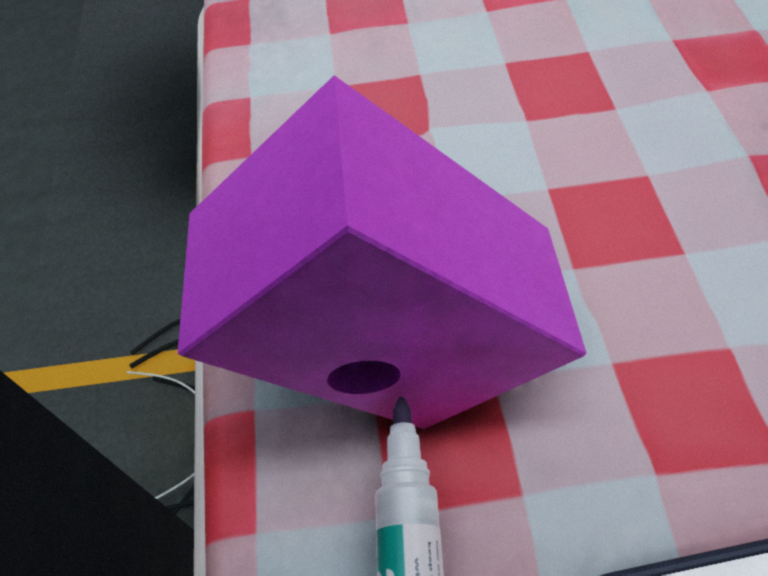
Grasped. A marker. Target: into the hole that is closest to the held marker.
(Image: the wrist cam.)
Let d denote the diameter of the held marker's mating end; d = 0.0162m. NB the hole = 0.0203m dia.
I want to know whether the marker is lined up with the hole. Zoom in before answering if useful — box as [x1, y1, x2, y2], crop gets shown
[220, 236, 560, 576]
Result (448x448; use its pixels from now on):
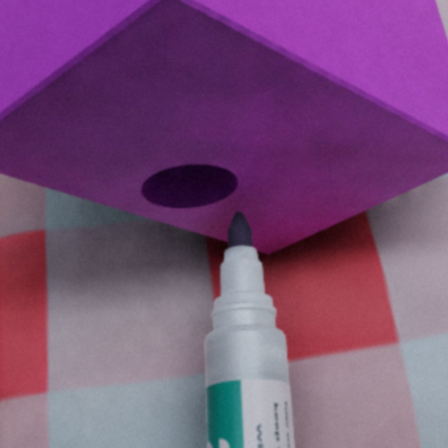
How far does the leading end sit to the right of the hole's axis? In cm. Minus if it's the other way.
+0.97
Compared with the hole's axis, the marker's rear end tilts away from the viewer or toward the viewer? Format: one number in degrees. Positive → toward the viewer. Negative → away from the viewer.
-2
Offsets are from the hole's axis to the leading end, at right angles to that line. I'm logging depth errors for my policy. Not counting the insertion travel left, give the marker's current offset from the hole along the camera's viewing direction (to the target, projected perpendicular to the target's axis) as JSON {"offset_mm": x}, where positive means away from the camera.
{"offset_mm": 8.3}
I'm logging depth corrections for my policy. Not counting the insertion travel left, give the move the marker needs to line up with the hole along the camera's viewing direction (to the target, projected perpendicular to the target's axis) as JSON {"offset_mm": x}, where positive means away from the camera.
{"offset_mm": -8.3}
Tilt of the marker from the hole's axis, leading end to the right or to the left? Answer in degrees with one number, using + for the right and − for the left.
+4
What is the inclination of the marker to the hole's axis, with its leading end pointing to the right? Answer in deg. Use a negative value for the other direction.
+4
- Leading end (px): (238, 212)
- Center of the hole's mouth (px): (189, 187)
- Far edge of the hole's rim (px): (192, 207)
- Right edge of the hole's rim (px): (237, 181)
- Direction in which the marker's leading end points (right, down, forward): [-0.03, -0.85, 0.52]
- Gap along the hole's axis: 0.31 cm
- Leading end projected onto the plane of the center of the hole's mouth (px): (237, 199)
